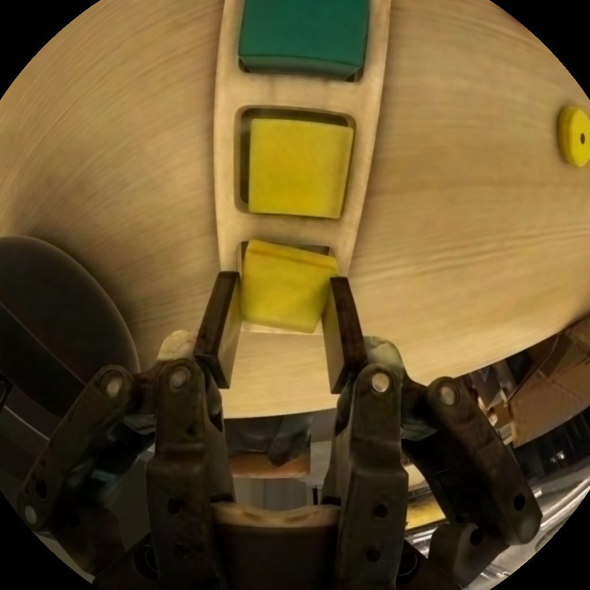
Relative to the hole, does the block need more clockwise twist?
No.
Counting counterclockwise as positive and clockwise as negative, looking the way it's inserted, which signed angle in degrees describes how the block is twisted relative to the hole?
-9°
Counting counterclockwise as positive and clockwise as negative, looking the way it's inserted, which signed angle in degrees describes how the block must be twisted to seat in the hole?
9°
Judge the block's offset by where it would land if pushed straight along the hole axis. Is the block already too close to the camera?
Yes
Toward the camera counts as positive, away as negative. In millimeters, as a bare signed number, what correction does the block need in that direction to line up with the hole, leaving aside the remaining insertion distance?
-4.8
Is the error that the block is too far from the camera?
No
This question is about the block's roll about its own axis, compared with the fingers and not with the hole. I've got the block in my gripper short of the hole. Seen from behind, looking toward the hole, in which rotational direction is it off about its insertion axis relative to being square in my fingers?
Clockwise
